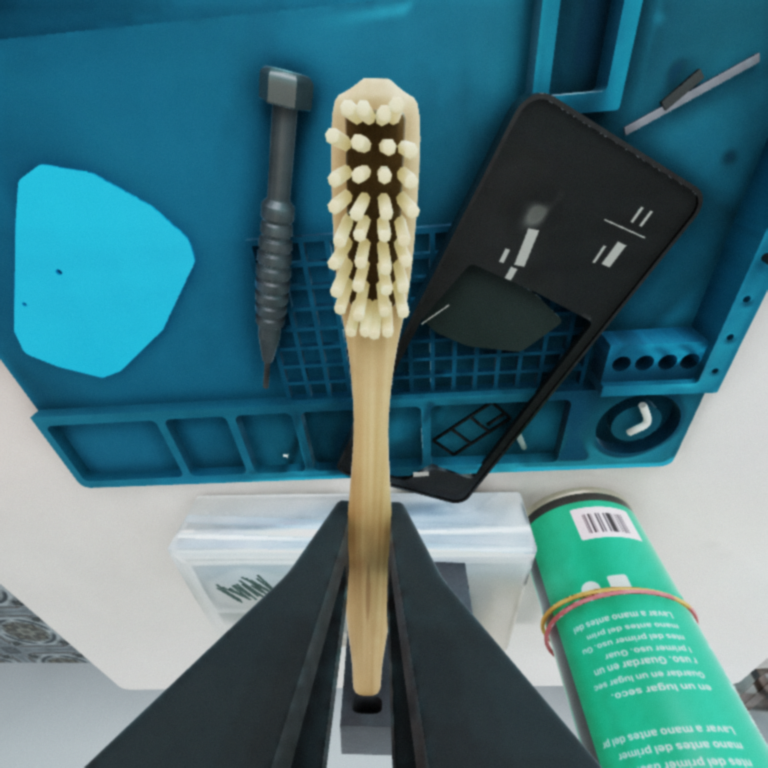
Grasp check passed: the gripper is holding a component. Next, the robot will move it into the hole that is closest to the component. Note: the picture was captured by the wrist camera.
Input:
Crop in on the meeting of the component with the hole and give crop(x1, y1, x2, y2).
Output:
crop(310, 640, 410, 740)
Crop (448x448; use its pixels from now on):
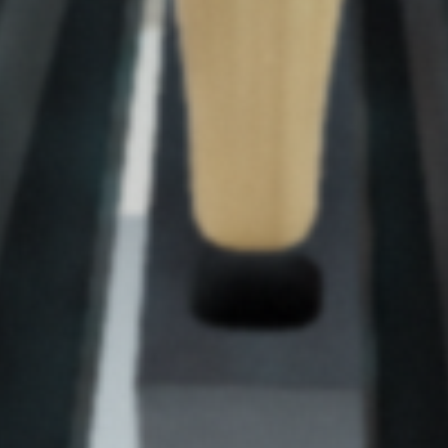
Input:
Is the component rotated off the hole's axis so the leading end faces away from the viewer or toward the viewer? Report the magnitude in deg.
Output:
Toward, 1.0 degrees
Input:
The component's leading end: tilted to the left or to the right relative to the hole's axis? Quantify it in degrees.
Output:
Right, 0.9 degrees
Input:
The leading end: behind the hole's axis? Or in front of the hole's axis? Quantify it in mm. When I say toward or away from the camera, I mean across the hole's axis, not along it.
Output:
Behind, 2 mm
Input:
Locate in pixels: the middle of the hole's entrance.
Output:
(255, 289)
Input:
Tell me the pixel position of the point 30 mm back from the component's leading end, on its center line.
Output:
(257, 75)
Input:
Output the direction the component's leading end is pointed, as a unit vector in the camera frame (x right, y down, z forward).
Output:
[-0.03, 0.82, 0.58]
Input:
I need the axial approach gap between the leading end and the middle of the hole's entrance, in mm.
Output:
6 mm
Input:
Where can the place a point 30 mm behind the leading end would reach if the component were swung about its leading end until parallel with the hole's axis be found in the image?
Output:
(262, 84)
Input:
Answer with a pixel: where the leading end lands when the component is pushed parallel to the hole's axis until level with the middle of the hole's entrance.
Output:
(252, 258)
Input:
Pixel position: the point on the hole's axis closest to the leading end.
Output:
(257, 265)
